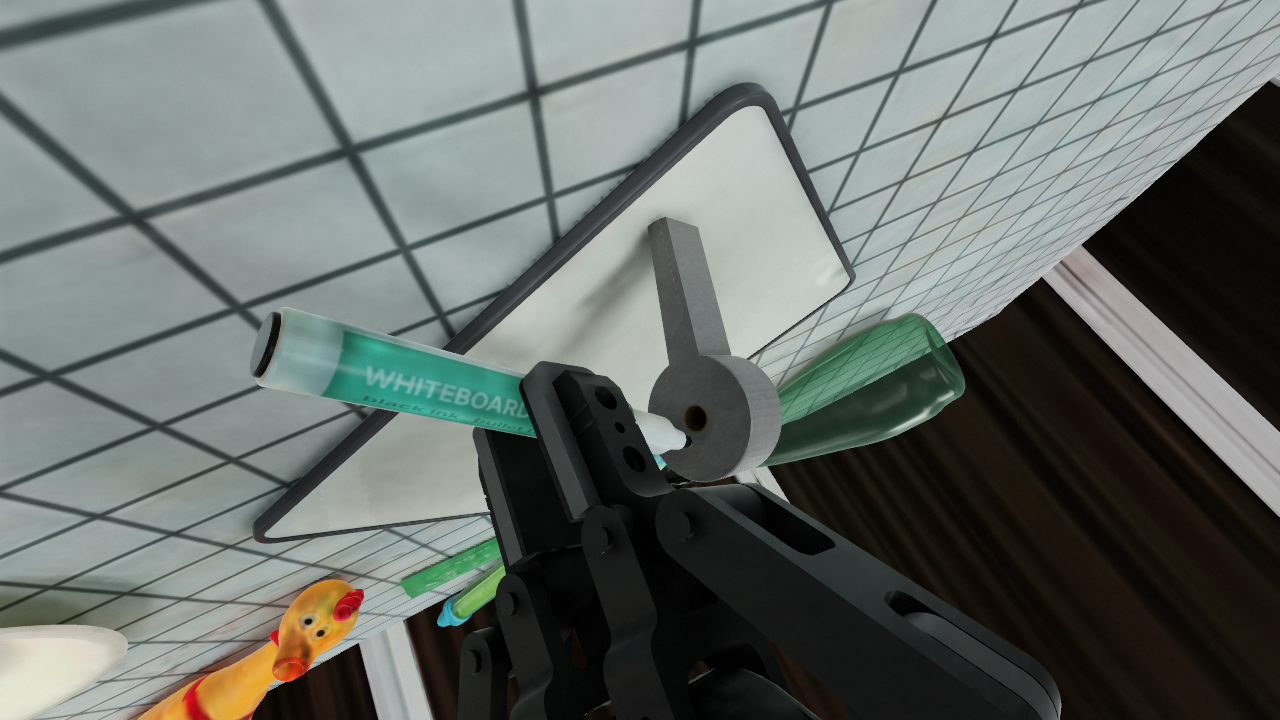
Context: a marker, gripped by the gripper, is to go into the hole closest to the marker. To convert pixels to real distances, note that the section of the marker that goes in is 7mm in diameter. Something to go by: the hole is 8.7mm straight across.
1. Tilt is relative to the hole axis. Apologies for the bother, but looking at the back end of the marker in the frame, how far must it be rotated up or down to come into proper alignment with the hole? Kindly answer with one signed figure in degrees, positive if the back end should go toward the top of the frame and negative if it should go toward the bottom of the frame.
-15°

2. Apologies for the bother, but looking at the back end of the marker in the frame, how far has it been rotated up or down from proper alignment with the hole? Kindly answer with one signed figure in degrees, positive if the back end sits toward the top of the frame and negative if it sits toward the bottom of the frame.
+15°

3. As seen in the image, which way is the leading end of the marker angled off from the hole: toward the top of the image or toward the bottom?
bottom

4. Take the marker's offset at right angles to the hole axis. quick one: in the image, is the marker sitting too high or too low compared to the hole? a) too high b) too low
b

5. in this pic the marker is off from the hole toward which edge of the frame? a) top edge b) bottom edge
b

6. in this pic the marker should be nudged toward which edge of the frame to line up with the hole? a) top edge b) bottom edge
a
